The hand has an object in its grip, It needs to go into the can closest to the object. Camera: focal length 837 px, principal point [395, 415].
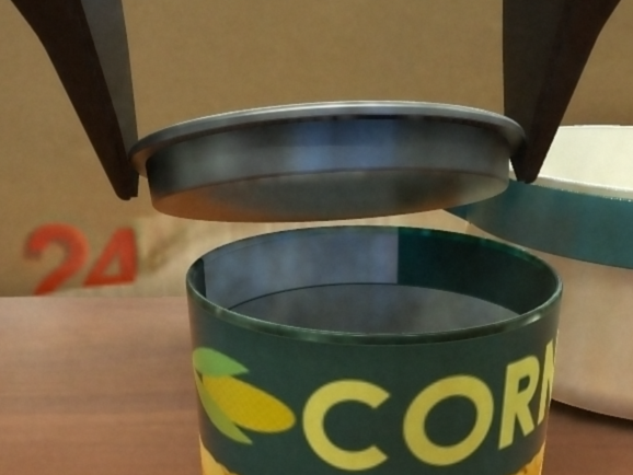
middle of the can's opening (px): [375, 270]
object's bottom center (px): [333, 201]
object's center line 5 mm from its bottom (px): [331, 171]
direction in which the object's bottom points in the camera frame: [0.07, 0.99, 0.13]
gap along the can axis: 10.4 mm
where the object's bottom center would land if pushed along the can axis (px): [334, 261]

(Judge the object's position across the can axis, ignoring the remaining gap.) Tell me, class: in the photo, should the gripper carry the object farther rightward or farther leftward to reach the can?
It should carry it farther rightward.

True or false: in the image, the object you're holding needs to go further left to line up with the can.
False

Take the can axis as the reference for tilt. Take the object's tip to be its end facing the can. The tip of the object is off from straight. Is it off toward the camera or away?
toward

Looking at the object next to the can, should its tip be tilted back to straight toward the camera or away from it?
Its tip should be tilted back away from the camera.

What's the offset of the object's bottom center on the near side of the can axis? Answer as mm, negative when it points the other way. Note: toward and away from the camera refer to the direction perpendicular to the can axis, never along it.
-5.2

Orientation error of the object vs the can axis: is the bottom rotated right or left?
right
